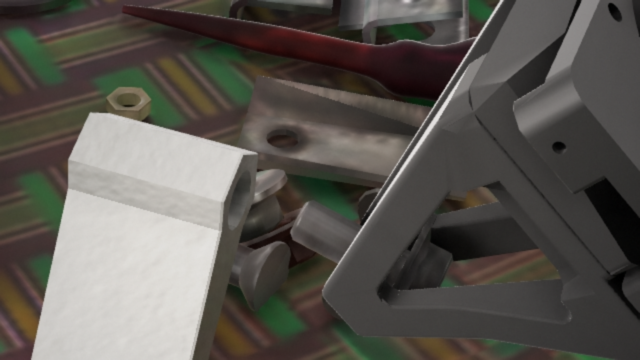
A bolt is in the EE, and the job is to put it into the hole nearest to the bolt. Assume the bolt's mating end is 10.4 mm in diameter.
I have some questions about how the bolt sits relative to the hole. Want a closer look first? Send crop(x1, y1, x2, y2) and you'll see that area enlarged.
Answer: crop(190, 10, 540, 360)
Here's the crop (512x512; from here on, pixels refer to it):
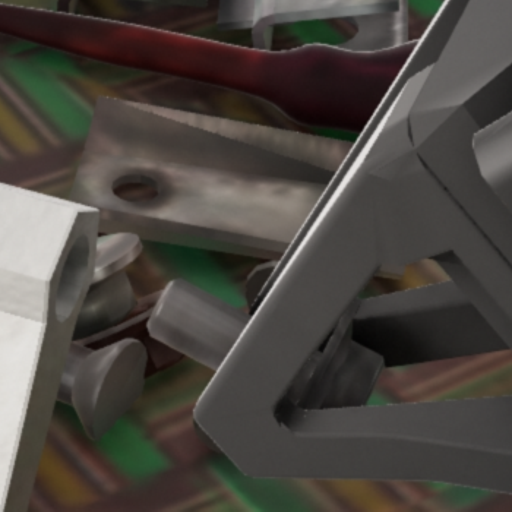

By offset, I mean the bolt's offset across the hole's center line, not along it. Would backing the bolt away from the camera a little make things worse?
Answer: Yes

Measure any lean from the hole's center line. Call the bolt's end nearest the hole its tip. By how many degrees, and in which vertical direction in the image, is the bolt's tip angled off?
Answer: 12.4° up

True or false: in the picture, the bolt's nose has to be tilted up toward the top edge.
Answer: False

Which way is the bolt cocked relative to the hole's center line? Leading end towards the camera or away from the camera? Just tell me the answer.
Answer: towards

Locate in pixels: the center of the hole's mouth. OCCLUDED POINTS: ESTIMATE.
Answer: (72, 278)

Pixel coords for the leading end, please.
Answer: (158, 303)

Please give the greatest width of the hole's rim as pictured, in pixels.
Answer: 92

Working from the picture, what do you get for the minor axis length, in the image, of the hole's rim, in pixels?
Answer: 24

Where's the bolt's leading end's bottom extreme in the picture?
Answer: (143, 332)

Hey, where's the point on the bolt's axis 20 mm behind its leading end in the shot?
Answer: (270, 363)

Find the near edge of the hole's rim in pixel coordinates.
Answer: (60, 274)

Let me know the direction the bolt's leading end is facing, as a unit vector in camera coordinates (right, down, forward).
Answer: [-0.88, -0.47, 0.07]

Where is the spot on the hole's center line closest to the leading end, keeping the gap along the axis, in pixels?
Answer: (148, 299)

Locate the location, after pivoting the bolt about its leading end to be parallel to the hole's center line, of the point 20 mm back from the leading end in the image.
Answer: (279, 336)

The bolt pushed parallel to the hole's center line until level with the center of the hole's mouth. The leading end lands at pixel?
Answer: (83, 282)
